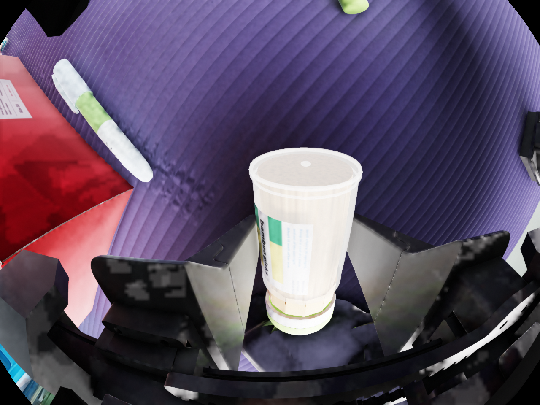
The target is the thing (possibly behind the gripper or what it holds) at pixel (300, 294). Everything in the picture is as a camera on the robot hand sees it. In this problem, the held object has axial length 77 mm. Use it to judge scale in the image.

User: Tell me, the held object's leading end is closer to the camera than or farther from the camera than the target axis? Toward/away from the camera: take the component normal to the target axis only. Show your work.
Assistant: Leading end at (300, 288), target at (300, 294)
Gap along the axis ≈ 9.4 mm
Pushed straight in, it lands at (300, 299)
Its miss has a component of 5.6 px closer to the camera
Scale that way ≈ 1.06 px/mm
Offset = 5.6 / 1.06 = 5.3 mm
=> Closer
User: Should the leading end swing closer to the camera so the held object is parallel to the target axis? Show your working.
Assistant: If it were straight, the held object would be seen about 49° from end-on
It's seen about 37° from end-on
Its tail end leans 49 - 37 = 12° closer to the camera, so its leading end points farther from the camera
=> Yes
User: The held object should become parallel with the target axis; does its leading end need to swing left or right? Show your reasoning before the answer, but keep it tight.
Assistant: Leading end at (300, 288)
50 mm back along its center line: (304, 219)
If it were straight, that would be at (301, 209)
The difference has a component of 2.8 px right
At about 2.13 px/mm, that's 2.8 / 2.13 = 1.3 mm
Its tail end leans asin(1.3 / 50) = 1° that way, so its leading end points left
=> Right
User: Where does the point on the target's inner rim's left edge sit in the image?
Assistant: (268, 293)
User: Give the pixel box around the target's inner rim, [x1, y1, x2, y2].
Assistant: [268, 275, 332, 316]
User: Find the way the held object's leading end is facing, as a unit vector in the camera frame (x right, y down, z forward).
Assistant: [0.06, 0.87, 0.50]
